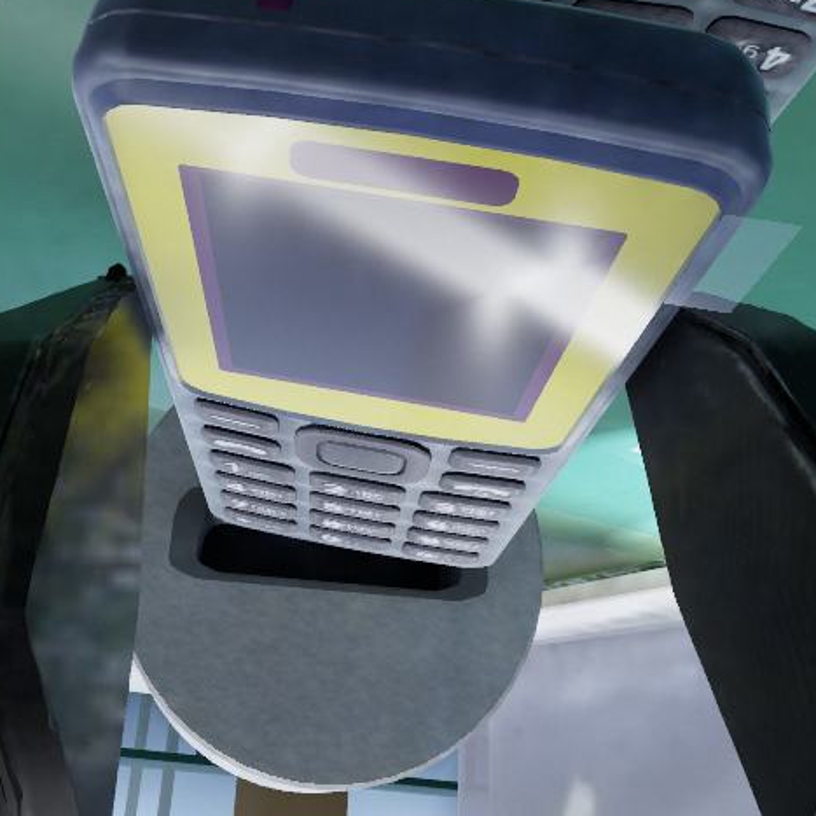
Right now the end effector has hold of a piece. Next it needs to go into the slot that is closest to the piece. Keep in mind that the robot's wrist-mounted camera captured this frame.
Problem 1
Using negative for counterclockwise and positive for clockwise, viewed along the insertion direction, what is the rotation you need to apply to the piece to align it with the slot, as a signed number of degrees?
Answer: -7°
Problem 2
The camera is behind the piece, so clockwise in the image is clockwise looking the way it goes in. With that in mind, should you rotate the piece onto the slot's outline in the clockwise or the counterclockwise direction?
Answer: Rotate it in the counterclockwise direction.
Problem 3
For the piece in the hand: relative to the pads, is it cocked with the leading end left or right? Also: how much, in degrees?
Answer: 0°
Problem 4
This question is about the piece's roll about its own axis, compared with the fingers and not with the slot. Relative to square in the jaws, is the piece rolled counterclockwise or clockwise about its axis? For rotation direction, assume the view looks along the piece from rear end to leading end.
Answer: Clockwise
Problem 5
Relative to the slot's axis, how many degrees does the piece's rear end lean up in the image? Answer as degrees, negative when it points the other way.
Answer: 0
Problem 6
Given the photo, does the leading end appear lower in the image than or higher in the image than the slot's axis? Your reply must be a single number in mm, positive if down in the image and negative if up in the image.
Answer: 0
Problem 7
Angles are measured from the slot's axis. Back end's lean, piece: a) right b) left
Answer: b
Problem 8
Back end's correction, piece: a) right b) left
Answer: a
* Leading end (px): [352, 519]
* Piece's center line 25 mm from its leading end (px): [358, 476]
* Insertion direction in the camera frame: [-0.09, 0.50, 0.86]
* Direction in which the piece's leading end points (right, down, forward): [-0.01, 0.51, 0.86]
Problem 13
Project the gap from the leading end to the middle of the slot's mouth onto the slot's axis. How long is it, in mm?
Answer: Unclear when looking along the axis: probably 4 to 24 mm. A side view would help.
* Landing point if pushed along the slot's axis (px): [341, 542]
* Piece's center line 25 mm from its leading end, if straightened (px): [372, 478]
